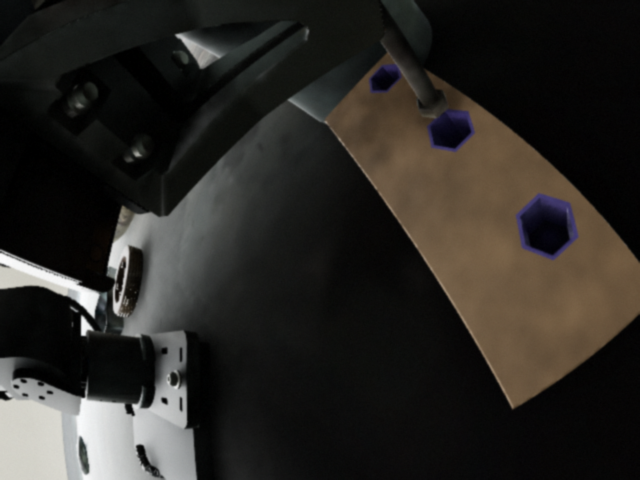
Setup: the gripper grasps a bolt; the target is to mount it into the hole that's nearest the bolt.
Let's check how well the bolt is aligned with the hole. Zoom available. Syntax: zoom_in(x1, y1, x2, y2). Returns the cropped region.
zoom_in(300, 20, 490, 210)
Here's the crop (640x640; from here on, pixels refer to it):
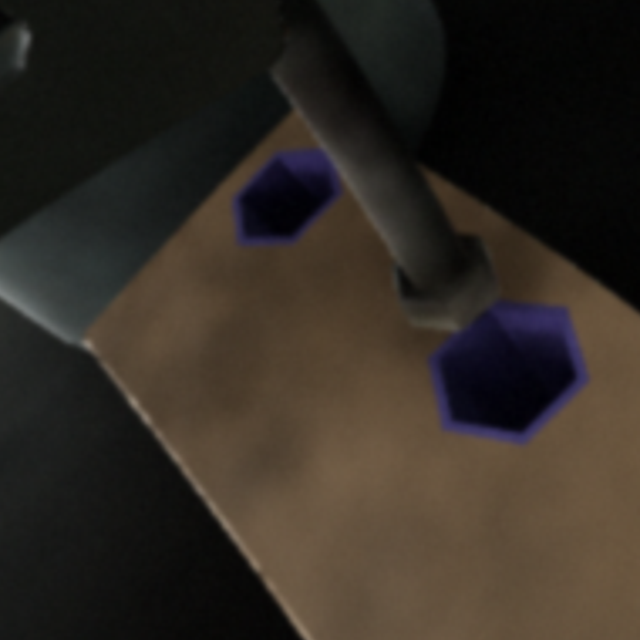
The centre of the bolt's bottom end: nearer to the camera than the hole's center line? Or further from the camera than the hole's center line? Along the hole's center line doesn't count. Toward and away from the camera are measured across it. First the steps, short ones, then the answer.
Bottom at (454, 295), hole at (505, 368)
Gap along the axis ≈ 3.2 mm
Pushed straight in, it lands at (470, 315)
Its miss has a component of 63.0 px further from the camera
Scale that way ≈ 9.01 px/mm
Offset = 63.0 / 9.01 = 7.0 mm
Final answer: further
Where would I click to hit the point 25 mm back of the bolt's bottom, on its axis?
(323, 80)
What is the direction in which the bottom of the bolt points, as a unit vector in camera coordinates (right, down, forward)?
[0.60, 0.29, 0.74]
